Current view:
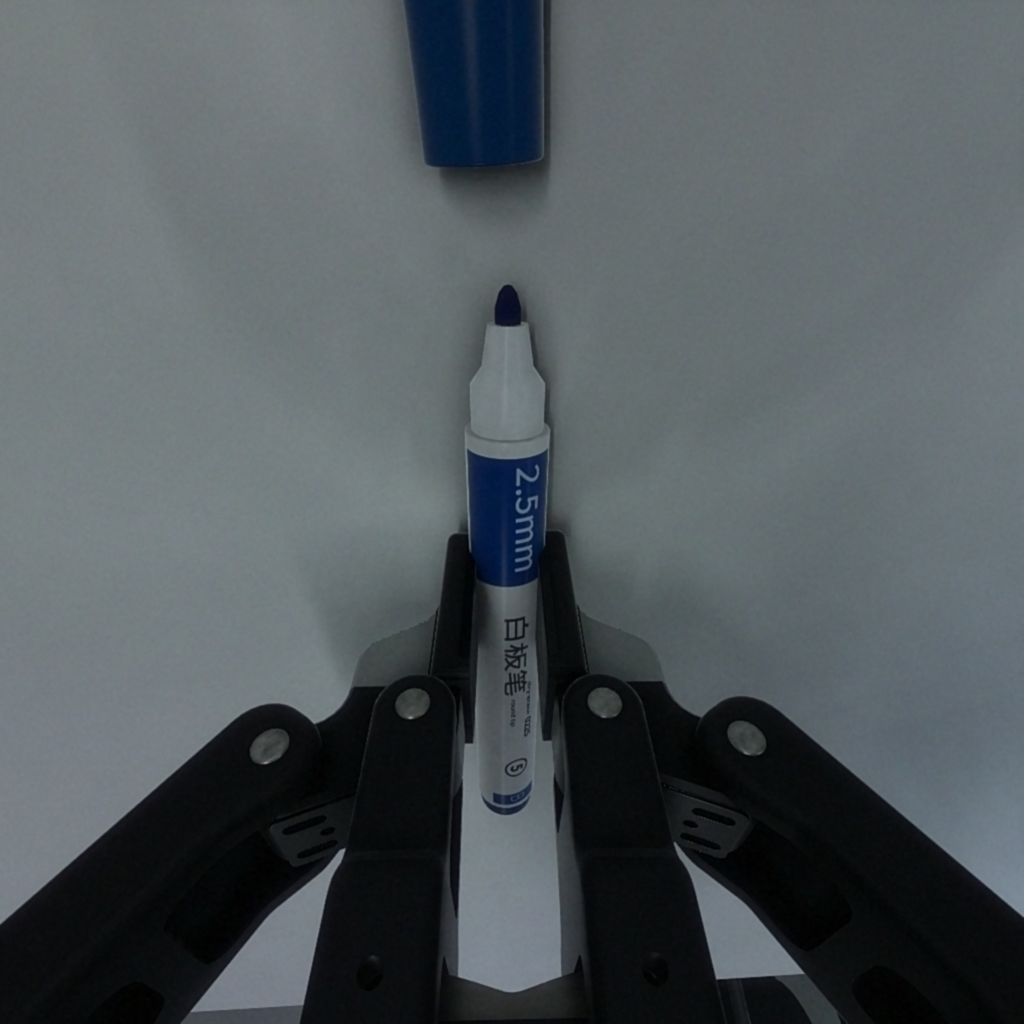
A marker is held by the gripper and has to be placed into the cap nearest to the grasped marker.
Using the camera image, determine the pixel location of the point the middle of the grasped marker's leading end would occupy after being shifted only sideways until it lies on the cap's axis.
x=492, y=290
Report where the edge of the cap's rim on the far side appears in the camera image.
x=484, y=157
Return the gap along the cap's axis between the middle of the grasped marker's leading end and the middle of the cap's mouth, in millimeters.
16.6
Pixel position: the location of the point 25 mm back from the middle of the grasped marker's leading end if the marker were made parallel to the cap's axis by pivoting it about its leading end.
x=514, y=422
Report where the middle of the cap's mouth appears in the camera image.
x=484, y=161
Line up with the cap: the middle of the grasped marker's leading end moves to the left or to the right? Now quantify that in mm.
2.5 mm left
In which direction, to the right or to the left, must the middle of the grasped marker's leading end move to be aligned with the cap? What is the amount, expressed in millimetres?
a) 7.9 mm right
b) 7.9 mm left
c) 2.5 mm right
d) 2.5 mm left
d
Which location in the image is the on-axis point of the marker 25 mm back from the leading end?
x=507, y=432
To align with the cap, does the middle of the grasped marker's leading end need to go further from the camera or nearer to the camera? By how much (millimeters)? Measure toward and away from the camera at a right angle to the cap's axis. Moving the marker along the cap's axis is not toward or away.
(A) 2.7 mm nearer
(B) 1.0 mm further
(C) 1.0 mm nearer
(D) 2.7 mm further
A
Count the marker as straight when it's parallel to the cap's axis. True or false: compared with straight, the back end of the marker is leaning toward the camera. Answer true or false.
true
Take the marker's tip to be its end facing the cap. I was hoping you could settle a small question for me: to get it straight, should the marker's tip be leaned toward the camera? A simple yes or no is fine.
Yes
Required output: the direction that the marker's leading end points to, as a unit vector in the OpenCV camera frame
[0.01, -0.88, -0.48]
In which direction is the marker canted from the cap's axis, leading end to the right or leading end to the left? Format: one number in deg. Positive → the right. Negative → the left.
+3.3
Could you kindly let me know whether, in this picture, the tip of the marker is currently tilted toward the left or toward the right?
The tip is tilted toward the right.
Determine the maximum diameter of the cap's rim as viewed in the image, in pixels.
102
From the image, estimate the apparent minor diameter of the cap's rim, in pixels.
9
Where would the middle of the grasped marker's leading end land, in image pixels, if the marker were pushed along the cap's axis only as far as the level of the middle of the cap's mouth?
x=502, y=158
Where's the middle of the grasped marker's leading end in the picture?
x=507, y=284
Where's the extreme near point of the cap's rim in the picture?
x=483, y=166
